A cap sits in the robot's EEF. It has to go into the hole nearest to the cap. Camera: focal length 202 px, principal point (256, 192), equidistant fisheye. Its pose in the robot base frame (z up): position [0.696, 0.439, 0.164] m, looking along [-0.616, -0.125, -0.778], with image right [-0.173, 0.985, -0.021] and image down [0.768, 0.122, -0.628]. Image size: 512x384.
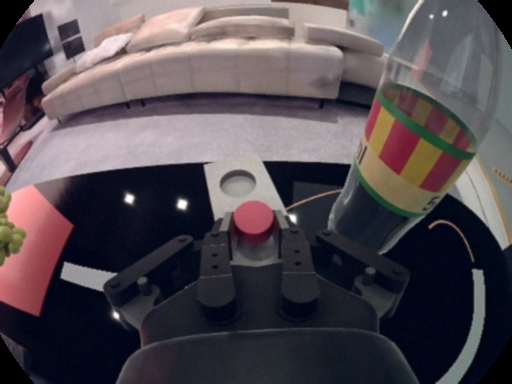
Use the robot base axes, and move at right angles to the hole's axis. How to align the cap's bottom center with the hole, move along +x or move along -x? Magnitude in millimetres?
+x, 5.2 mm

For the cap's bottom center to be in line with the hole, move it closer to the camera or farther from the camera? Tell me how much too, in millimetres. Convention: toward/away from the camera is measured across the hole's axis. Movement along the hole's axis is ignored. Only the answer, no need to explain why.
closer, 5.9 mm

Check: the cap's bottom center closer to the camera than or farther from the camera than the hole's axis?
farther

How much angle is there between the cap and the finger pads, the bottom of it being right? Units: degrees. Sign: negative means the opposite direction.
0

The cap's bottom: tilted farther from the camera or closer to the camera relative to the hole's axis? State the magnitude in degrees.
farther, 1°

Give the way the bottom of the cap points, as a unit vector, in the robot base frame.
[-0.02, -0.01, -1.00]

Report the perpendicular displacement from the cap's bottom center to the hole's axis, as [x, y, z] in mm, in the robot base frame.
[5.2, 3.6, 0.0]

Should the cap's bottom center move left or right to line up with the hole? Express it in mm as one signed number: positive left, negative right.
-2.4
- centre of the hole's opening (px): (257, 239)
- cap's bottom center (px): (254, 227)
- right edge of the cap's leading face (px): (273, 226)
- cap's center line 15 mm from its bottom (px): (253, 217)
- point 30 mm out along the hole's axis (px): (257, 220)
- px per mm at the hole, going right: 1.3
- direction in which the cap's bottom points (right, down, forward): [0.01, 0.61, 0.79]
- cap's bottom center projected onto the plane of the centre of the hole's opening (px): (254, 233)
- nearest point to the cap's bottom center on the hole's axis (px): (257, 233)
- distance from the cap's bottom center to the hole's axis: 6.3 mm
